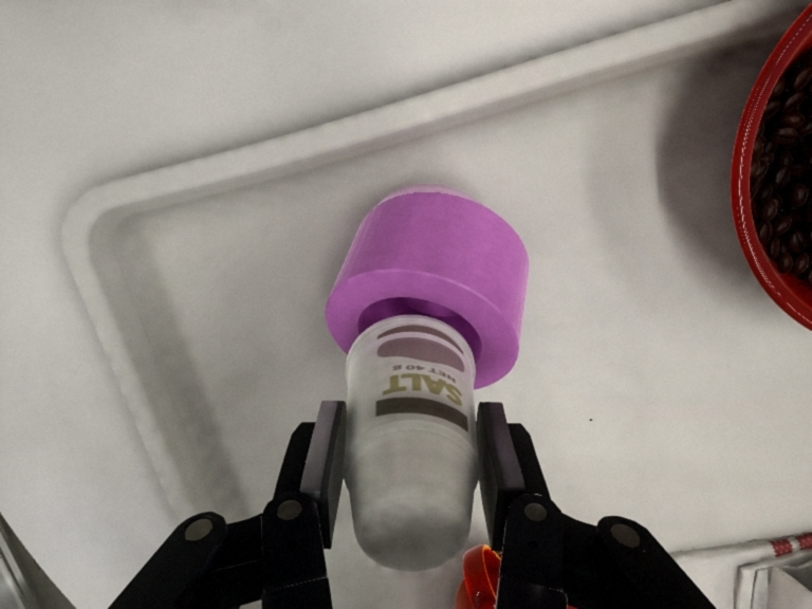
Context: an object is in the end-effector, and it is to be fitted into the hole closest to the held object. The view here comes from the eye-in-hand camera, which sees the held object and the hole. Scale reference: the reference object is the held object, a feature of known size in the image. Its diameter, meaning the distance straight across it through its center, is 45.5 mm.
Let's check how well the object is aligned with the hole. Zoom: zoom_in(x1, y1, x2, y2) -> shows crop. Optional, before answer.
zoom_in(240, 129, 720, 609)
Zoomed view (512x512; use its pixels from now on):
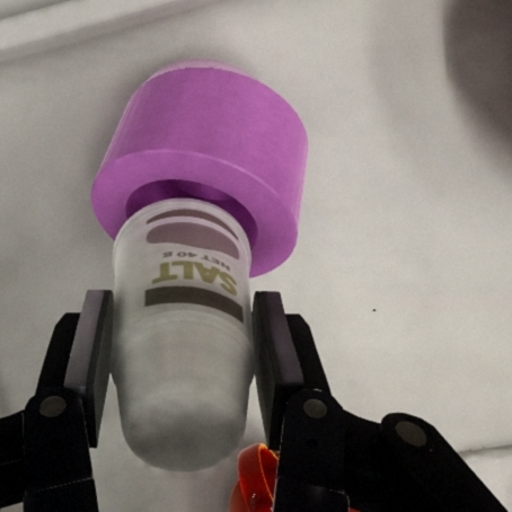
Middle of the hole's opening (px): (190, 224)
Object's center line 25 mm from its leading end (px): (182, 306)
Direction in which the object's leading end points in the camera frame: [0.00, -0.46, 0.89]
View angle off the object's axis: 35°
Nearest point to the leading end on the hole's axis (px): (181, 256)
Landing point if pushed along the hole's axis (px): (190, 226)
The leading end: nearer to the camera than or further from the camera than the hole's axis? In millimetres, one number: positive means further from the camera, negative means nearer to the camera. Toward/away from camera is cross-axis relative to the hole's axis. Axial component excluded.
1
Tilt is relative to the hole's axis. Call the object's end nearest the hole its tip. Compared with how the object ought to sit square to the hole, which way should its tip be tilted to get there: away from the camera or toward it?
Toward it
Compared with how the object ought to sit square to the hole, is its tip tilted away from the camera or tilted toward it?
Away from the camera
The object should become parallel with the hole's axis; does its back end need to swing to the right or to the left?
Left
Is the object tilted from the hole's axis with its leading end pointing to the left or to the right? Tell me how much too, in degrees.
9° left
